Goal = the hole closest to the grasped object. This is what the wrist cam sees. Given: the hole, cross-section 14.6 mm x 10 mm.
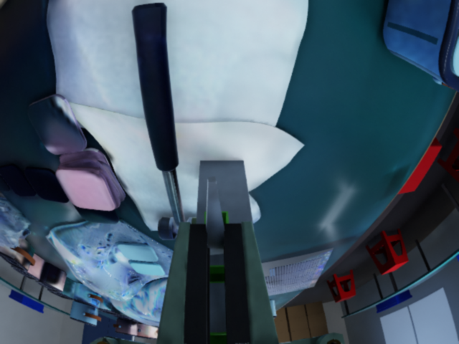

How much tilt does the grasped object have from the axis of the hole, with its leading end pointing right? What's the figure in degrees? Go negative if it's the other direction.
+1
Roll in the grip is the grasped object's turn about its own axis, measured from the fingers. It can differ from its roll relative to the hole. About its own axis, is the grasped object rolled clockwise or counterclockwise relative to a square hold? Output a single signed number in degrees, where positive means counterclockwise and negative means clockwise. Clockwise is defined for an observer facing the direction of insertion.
+6
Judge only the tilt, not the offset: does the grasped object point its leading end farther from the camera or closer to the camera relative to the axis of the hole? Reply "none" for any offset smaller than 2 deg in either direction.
farther
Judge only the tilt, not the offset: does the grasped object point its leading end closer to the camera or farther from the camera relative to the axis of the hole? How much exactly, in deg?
farther, 6 deg
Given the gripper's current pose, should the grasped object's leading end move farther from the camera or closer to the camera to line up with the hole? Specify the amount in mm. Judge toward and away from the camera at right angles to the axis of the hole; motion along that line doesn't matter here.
closer, 4.8 mm
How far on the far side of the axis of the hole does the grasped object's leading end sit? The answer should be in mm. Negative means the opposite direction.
+4.8
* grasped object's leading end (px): [217, 251]
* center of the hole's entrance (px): [217, 274]
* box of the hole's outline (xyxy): [206, 266, 230, 281]
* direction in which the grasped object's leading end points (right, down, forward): [-0.02, 0.66, 0.75]
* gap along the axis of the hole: 24.5 mm
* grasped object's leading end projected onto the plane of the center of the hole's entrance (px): [217, 267]
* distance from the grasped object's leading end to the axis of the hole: 4.8 mm
